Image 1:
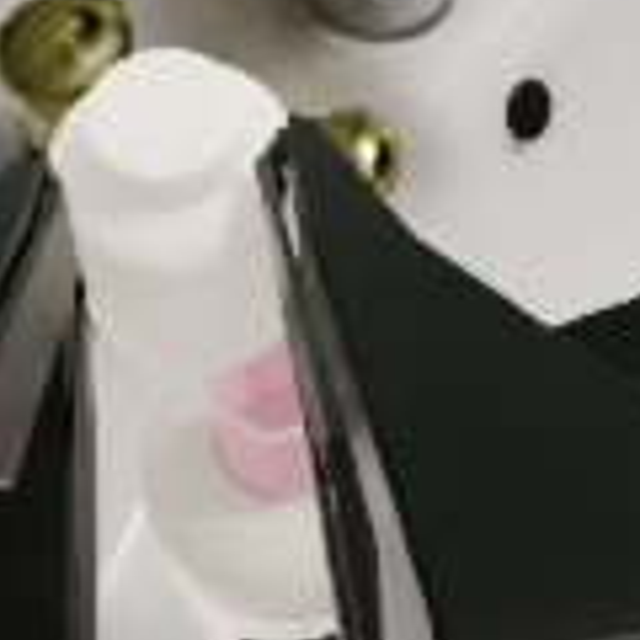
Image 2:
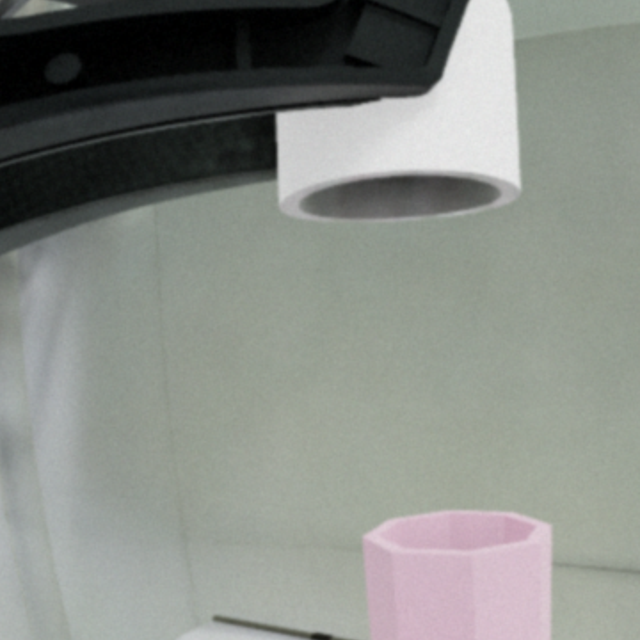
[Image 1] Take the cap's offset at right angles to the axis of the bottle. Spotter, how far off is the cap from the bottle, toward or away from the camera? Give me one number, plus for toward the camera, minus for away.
+2.1 mm
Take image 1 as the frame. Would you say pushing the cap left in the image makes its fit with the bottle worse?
Yes
